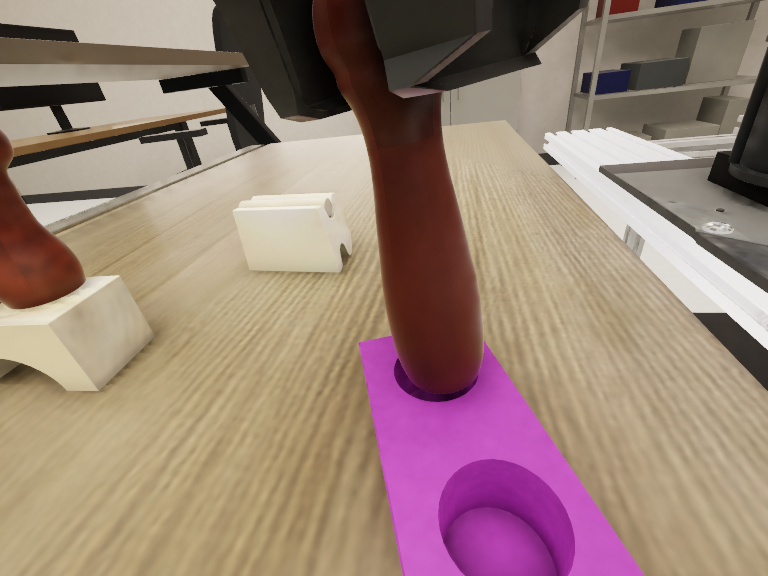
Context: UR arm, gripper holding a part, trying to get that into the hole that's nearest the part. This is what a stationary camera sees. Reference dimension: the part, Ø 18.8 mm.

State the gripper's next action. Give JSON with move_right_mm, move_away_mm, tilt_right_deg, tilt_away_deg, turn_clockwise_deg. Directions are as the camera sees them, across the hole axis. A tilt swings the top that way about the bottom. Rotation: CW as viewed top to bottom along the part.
{"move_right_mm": -1.7, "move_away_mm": 1.5, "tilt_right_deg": 6, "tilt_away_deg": 2, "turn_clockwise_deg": 0}
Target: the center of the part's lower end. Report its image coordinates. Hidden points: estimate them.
(443, 366)
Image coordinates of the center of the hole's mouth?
(435, 368)
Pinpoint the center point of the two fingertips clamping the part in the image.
(403, 107)
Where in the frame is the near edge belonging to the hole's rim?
(436, 401)
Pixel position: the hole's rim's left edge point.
(393, 368)
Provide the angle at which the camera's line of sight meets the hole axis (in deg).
45
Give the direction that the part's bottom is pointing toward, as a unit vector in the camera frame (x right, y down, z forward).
[0.21, 0.83, 0.52]
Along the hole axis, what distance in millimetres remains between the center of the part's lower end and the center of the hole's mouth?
2.0 mm
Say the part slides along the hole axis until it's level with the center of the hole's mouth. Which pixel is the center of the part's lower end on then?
(443, 372)
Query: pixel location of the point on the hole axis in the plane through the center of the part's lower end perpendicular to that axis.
(435, 361)
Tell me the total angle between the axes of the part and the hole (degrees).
6
